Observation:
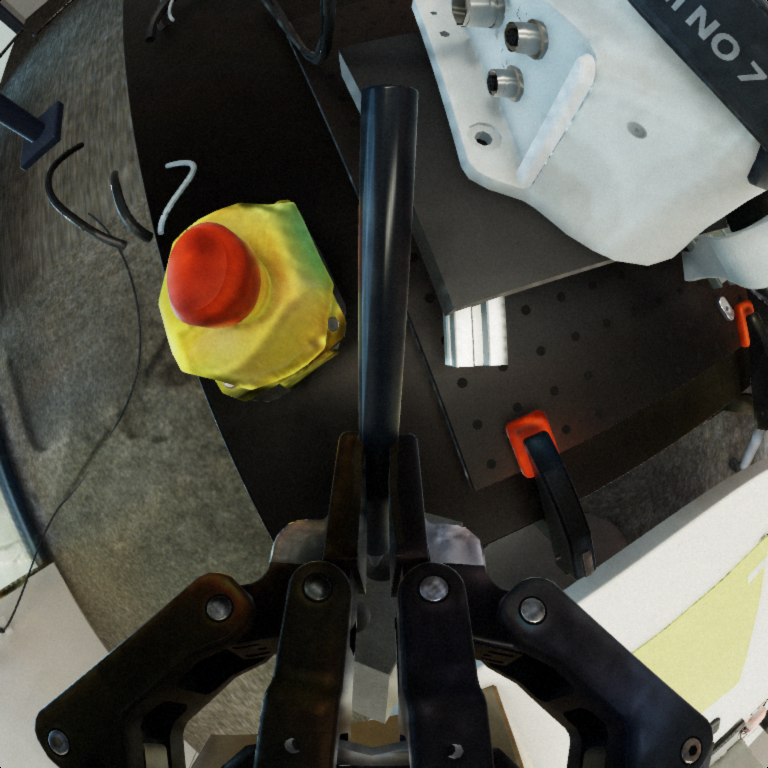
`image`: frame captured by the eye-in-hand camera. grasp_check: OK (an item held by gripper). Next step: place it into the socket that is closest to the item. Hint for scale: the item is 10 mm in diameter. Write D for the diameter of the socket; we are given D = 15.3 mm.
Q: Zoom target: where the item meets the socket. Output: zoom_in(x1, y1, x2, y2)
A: zoom_in(280, 490, 420, 630)
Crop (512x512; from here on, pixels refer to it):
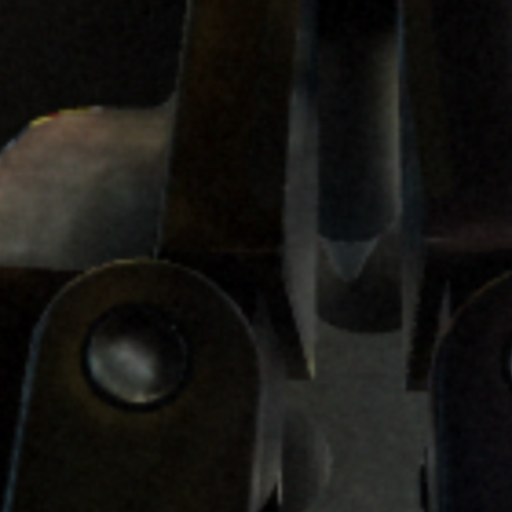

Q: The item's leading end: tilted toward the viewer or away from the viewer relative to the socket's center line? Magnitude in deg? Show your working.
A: If it were straight, the item would be seen about 41° from end-on
It's seen about 29° from end-on
Its rear end leans 41 - 29 = 12° toward the viewer, so its leading end points away from the viewer
Final answer: 12 degrees away

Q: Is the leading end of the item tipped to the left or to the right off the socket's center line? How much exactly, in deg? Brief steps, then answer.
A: Leading end at [347, 272]
30 mm back along its center line: [352, 109]
If it were straight, that would be at [350, 56]
The difference has a component of 3.1 px to the right
At about 11.27 px/mm, that's 3.1 / 11.27 = 0.3 mm
Its rear end leans asin(0.3 / 30) = 1° that way, so its leading end points to the left
Final answer: 1 degree left

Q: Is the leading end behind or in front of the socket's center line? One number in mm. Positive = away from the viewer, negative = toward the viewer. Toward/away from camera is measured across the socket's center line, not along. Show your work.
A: Leading end at [347, 272], socket at [370, 279]
Gap along the axis ≈ 3.1 mm
Pushed straight in, it lands at [347, 291]
Its miss has a component of 12.6 px toward the viewer
Scale that way ≈ 6.9 px/mm
Offset = 12.6 / 6.9 = 1.8 mm
Final answer: -1.8
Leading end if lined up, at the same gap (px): [370, 260]
